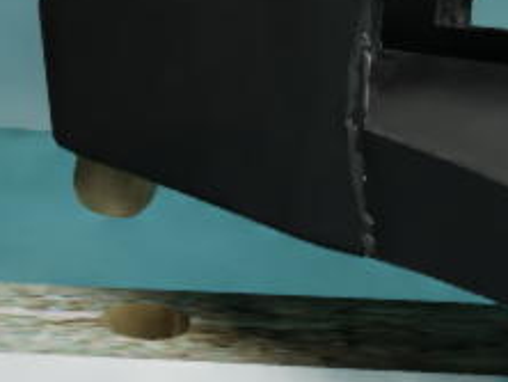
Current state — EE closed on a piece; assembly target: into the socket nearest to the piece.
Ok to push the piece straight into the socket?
No. Tilt the piece's top 10 degrees left and 6 degrees away from the camera, pivoting on its bottom. Move the piece 3.7 mm right and 7.3 mm towards the camera. Then slide it straight in.

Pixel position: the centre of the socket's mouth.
[145, 320]

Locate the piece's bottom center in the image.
[110, 205]

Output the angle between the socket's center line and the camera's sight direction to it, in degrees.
66

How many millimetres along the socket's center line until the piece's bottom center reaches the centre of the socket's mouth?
8.2 mm

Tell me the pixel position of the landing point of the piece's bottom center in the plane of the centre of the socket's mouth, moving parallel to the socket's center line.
[107, 288]
